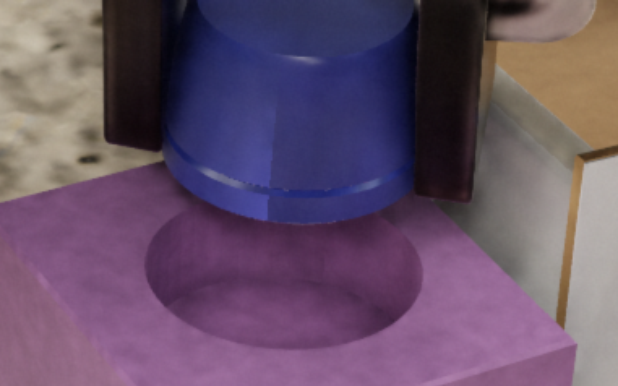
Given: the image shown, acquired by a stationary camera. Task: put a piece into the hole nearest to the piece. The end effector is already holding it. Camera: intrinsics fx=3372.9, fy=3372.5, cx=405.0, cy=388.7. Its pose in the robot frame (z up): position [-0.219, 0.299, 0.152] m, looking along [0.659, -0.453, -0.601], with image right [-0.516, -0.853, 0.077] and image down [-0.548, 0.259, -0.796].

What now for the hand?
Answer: Move the piece 13 mm toward the camera. Then guide it straight in.
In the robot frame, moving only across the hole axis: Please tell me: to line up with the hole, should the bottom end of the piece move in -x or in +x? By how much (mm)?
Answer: 11 mm -x
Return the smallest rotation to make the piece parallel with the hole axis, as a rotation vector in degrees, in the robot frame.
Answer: [0, 0, 0]
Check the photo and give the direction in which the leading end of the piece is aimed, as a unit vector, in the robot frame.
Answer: [0.01, -0.01, -1.00]
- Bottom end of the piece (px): [294, 155]
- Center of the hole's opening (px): [284, 267]
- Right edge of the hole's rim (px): [423, 277]
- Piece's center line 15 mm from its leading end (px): [301, 47]
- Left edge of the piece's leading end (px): [161, 145]
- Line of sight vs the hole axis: 55 deg
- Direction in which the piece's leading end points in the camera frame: [-0.07, 0.79, 0.61]
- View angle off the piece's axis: 56 deg
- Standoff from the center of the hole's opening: 8 mm
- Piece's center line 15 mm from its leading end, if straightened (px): [301, 47]
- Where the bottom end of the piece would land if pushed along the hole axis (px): [290, 207]
